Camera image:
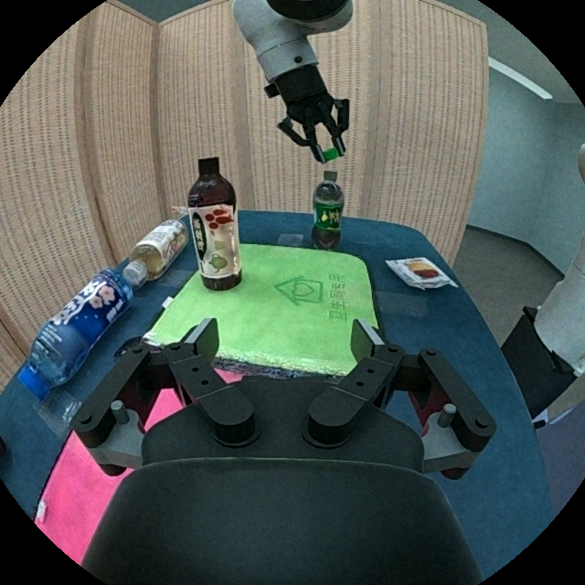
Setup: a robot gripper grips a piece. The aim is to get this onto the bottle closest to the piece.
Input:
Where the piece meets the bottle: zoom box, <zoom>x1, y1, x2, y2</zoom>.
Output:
<zoom>270, 100, 370, 200</zoom>
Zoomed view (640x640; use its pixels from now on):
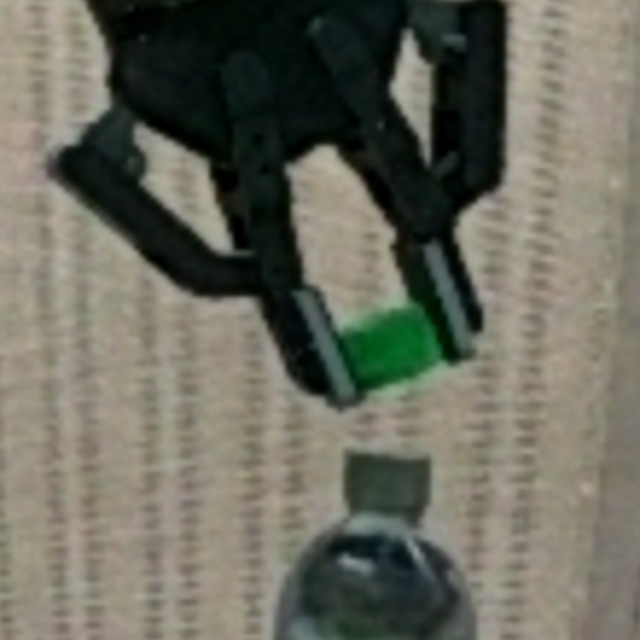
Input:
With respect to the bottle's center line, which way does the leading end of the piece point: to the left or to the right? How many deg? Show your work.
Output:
Leading end at x=395, y=375
10 mm back along its center line: x=382, y=344
If it were straight, that would be at x=397, y=342
The difference has a component of 15.2 px to the left
At about 3.52 px/mm, that's 15.2 / 3.52 = 4.3 mm
Its top leans asin(4.3 / 10) = 25° that way, so its leading end points to the right
Final answer: right, 25°
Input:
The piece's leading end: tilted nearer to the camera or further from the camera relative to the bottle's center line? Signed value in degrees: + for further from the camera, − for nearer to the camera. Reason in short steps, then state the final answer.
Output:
If it were straight, the piece would be seen about 87° from end-on
It's seen about 81° from end-on
Its top leans 87 - 81 = 6° nearer to the camera, so its leading end points further from the camera
Final answer: 6
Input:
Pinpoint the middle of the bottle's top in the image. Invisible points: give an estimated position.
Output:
x=388, y=451
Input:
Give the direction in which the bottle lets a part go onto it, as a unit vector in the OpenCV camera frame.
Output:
[-0.02, 0.81, 0.59]
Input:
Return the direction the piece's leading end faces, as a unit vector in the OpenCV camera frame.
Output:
[0.42, 0.71, 0.56]
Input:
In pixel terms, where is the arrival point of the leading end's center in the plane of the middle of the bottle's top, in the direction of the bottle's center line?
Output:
x=390, y=451
